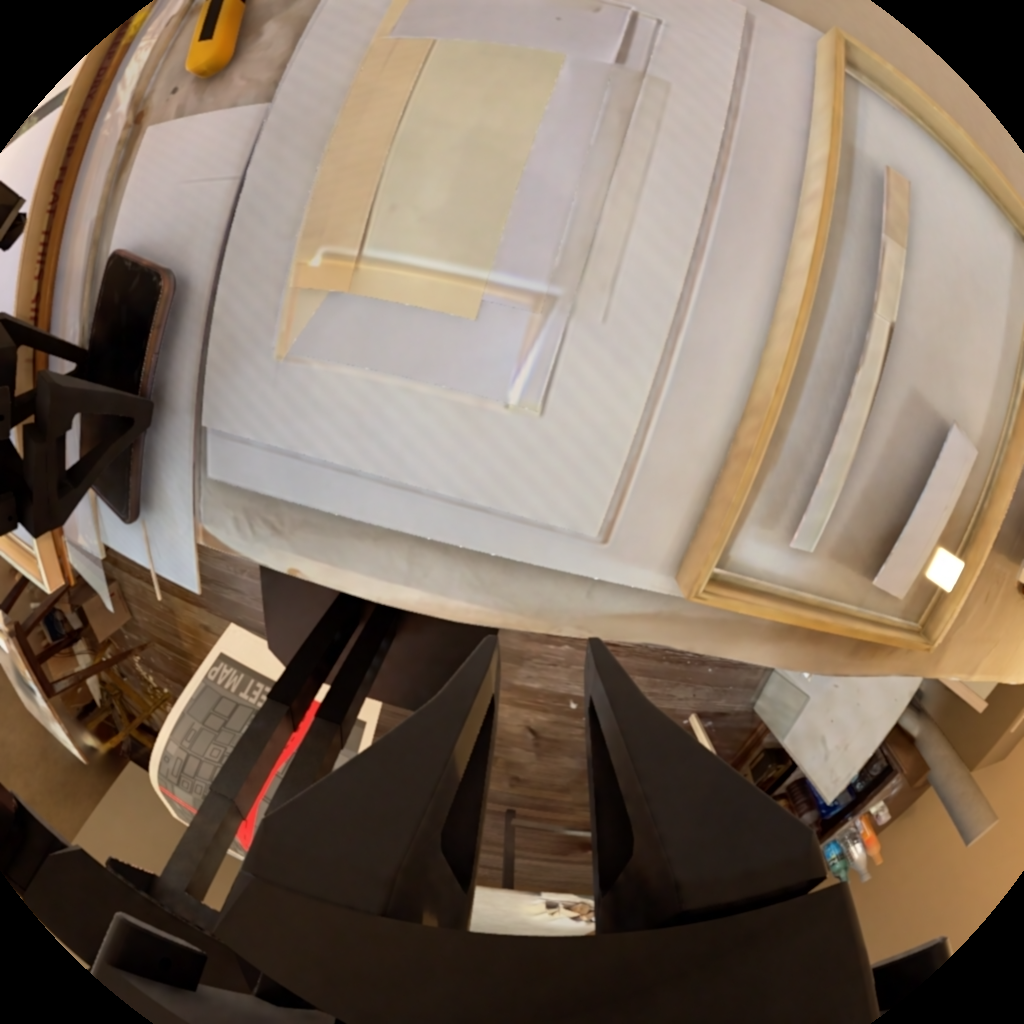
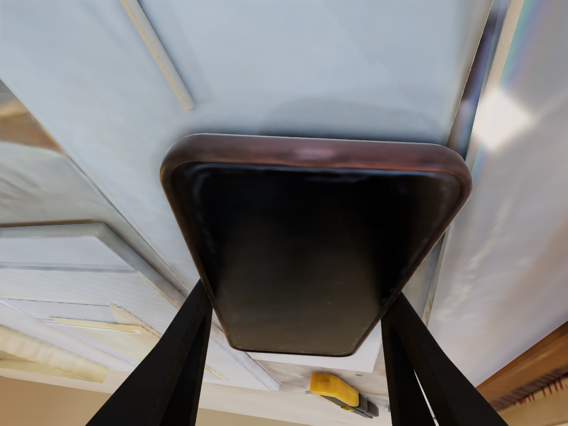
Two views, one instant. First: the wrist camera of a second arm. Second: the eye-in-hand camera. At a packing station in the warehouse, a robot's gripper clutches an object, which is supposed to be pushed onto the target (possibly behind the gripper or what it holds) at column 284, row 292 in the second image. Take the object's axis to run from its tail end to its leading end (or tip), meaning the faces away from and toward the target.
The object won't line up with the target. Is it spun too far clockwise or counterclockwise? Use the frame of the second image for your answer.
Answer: It's spun 10.7° too far clockwise.
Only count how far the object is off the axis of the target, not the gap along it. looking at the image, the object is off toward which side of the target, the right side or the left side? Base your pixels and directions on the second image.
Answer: the right side
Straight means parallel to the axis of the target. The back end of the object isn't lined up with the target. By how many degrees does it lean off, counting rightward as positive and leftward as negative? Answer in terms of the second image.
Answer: +5.4°
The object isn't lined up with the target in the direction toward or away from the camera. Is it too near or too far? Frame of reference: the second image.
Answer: Too near
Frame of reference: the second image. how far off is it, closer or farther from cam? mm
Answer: closer, 20.9 mm
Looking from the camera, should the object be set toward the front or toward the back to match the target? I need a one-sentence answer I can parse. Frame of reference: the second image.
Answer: It should be set toward the back.
